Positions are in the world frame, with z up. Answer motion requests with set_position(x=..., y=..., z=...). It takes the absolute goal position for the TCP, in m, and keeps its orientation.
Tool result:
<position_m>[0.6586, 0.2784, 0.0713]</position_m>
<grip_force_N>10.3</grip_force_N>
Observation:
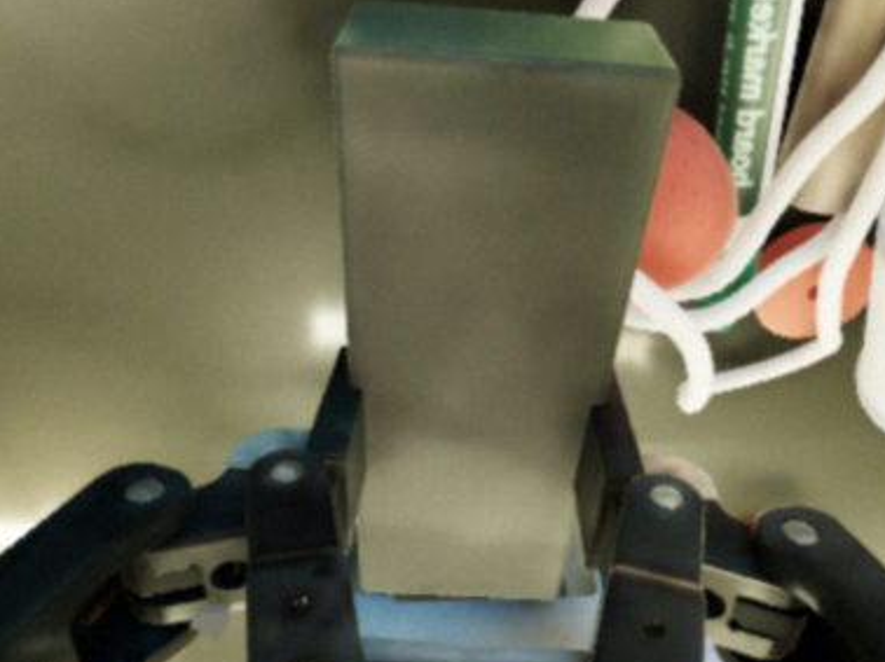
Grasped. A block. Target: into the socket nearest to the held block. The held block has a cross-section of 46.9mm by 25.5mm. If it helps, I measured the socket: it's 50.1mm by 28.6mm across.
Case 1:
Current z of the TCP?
0.0713
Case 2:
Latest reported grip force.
10.3 N
